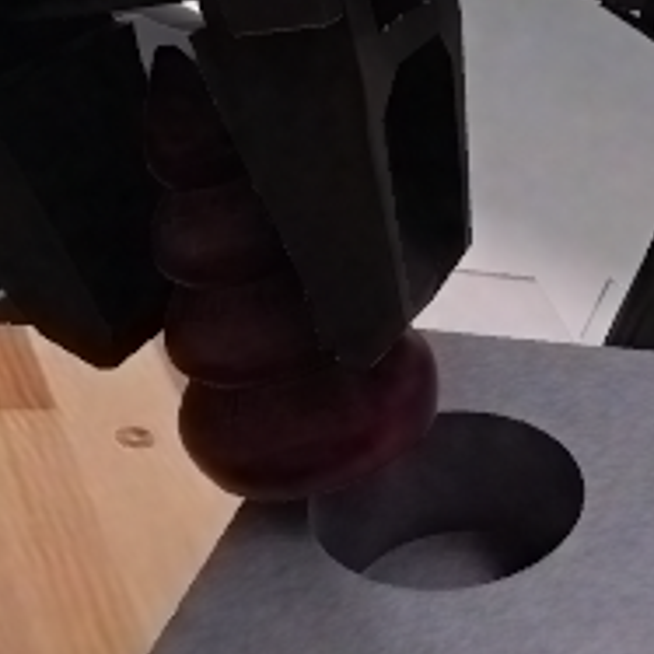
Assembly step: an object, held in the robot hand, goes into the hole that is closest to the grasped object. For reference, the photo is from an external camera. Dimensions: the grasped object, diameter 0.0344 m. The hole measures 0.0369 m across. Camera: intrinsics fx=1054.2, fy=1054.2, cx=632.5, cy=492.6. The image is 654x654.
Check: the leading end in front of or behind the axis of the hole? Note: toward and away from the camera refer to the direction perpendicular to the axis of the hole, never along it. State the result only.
behind

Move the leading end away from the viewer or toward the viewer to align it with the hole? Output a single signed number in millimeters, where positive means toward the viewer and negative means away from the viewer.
10.2

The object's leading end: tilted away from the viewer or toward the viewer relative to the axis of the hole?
toward

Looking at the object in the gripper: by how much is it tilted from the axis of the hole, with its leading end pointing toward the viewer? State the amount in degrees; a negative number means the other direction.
8

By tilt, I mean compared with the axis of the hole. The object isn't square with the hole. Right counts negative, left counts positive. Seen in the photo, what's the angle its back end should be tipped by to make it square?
-11°

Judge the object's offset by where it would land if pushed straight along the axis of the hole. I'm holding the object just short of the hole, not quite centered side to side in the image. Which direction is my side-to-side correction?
Rightward.

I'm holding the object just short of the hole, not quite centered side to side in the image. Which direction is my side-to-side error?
Leftward.

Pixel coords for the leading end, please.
(330, 441)

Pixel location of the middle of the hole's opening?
(448, 491)

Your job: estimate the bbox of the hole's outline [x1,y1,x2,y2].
[308, 411, 584, 589]

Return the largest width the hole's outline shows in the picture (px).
277

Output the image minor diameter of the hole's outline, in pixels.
178

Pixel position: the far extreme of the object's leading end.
(329, 391)

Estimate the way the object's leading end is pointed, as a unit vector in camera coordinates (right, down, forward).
[0.18, 0.79, 0.58]

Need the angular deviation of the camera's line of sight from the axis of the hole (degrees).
50

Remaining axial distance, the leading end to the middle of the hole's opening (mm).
3.3 mm

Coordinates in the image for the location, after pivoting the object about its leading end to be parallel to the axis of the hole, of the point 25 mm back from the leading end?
(299, 280)

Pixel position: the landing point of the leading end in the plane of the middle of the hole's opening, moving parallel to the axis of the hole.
(333, 460)
